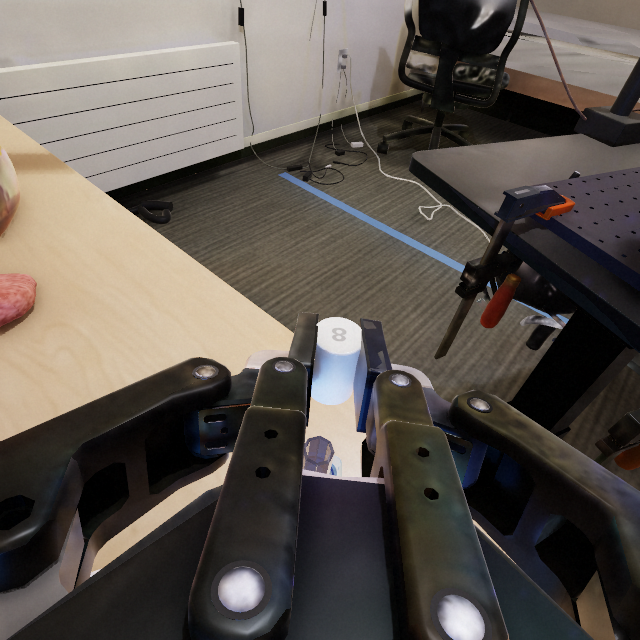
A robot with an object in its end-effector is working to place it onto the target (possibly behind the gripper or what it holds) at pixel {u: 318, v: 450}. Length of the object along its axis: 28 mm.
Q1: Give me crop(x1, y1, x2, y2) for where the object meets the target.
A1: crop(210, 290, 440, 520)
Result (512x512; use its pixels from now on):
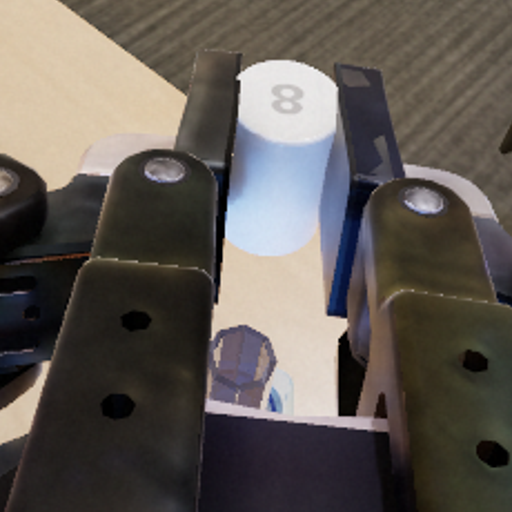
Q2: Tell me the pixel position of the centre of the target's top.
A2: (241,356)
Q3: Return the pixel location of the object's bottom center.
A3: (266,211)
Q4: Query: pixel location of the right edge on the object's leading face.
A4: (318,221)
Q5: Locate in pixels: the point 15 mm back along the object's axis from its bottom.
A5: (277,154)
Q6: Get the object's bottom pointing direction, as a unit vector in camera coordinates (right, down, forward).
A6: [-0.10, 0.71, 0.70]
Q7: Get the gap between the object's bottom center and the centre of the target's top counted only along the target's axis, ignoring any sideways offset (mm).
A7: 33.4 mm
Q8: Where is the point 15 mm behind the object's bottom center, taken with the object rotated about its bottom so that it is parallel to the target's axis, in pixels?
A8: (276,154)
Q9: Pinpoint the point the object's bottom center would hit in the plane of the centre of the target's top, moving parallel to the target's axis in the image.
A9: (247,312)
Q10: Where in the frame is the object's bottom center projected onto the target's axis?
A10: (259,258)
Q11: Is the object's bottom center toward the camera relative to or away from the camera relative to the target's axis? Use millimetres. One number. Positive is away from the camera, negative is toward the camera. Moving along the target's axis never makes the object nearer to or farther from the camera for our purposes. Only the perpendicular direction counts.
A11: 9.3
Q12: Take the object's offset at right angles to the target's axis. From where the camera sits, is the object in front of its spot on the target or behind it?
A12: behind
